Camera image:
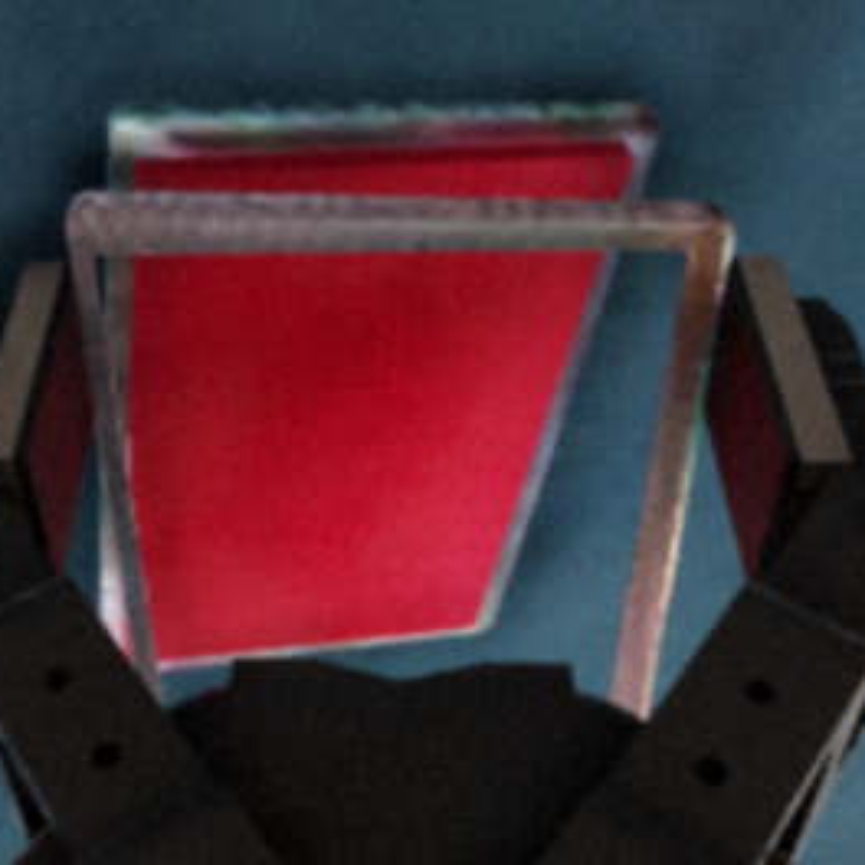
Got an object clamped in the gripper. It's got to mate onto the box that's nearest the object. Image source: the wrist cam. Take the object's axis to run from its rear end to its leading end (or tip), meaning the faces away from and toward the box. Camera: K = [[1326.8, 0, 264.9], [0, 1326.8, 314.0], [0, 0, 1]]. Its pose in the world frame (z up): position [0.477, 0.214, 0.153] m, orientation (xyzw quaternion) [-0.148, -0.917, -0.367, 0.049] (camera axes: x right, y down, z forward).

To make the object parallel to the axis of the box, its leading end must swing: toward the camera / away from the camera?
Toward
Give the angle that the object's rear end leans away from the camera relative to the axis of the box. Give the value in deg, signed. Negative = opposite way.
-10
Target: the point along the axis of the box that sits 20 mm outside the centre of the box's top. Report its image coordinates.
[373, 540]
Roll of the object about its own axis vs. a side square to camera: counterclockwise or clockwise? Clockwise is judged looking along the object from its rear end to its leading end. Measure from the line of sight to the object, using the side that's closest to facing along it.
Clockwise
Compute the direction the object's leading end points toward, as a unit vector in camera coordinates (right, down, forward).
[0.05, -0.58, 0.81]
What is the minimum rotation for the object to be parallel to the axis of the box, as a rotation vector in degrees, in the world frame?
[-10, -13, 0]
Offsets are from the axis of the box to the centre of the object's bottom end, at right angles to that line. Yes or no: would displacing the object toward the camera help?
No
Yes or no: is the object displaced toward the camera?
Yes
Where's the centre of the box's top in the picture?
[342, 446]
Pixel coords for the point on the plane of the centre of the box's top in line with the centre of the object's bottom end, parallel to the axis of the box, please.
[347, 431]
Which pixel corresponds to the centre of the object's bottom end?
[392, 564]
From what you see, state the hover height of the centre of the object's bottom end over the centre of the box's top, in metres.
0.0276
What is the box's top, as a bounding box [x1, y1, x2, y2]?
[115, 153, 639, 669]
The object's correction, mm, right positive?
-1.6 mm
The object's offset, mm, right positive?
1.6 mm
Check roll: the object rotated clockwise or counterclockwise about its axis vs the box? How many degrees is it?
8° counterclockwise
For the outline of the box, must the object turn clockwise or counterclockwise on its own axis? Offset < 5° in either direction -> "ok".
Clockwise
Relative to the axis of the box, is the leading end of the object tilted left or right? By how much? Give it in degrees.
12° right
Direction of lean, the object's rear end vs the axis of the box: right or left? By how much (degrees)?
12° left
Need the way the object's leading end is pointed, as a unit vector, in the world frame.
[-0.22, 0.17, -0.96]
